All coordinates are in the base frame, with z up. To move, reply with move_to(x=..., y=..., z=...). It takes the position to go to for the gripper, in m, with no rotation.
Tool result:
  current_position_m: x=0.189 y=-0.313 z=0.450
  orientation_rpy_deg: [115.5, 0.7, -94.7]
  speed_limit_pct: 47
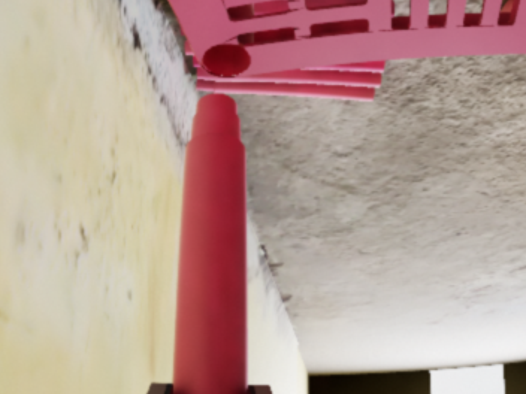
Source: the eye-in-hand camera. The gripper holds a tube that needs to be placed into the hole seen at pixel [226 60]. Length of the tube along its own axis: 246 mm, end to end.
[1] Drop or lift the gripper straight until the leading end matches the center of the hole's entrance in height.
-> move_to(x=0.189, y=-0.313, z=0.430)
